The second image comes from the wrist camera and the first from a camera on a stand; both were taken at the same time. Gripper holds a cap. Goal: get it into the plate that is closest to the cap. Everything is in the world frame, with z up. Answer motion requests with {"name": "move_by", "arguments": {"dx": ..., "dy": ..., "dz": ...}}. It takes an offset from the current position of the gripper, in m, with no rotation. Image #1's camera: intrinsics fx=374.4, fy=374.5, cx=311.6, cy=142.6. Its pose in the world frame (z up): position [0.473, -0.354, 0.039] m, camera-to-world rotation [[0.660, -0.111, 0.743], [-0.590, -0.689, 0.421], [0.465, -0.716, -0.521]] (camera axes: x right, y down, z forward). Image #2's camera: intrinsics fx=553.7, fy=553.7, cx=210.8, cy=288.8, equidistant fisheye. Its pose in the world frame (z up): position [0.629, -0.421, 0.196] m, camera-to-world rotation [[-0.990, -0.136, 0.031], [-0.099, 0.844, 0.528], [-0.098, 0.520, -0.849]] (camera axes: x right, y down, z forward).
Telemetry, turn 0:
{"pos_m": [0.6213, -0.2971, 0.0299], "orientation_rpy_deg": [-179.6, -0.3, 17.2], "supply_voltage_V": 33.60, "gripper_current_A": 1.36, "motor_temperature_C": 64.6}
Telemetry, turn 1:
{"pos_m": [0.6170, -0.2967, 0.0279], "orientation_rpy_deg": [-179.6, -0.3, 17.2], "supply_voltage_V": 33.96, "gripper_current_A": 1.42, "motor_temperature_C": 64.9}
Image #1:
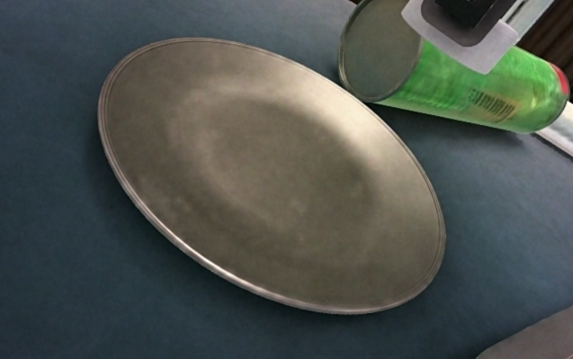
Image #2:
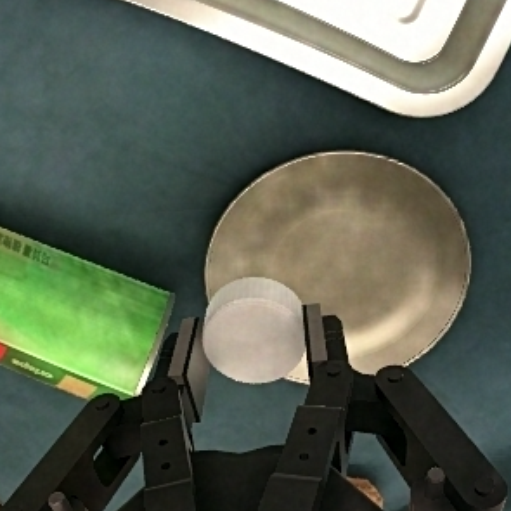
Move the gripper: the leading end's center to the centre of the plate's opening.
{"name": "move_by", "arguments": {"dx": -0.0413, "dy": 0.0070, "dz": -0.0514}}

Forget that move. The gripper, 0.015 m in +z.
{"name": "move_by", "arguments": {"dx": 0.0000, "dy": 0.0000, "dz": 0.0150}}
